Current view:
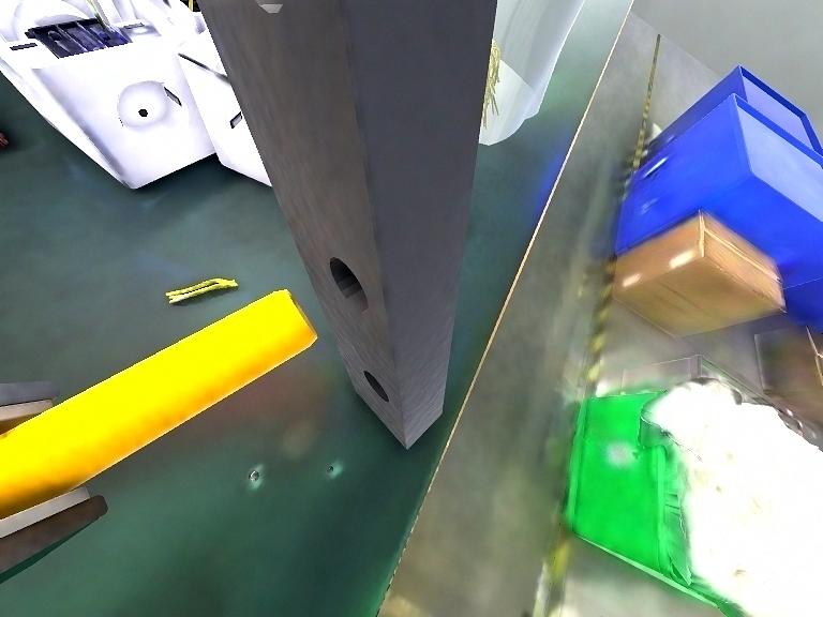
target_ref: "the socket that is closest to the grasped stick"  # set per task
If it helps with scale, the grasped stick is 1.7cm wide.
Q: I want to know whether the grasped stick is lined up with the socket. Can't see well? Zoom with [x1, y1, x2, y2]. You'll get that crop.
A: [0, 127, 490, 617]
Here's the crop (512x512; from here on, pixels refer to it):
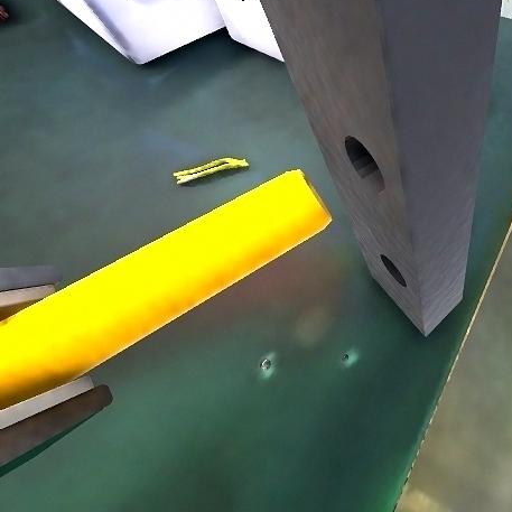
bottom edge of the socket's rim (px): [382, 194]
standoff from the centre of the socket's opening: 0.0144 m
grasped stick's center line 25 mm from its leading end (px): [218, 250]
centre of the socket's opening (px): [364, 166]
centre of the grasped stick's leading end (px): [316, 195]
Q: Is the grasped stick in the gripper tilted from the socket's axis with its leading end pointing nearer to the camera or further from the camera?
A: nearer
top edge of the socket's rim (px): [345, 136]
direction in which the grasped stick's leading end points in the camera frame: [0.82, -0.51, 0.27]
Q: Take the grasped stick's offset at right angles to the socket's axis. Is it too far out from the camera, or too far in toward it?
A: Too far out from the camera, 2.4 mm.
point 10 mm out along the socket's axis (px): [332, 185]
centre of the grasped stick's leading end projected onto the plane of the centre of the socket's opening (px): [362, 167]
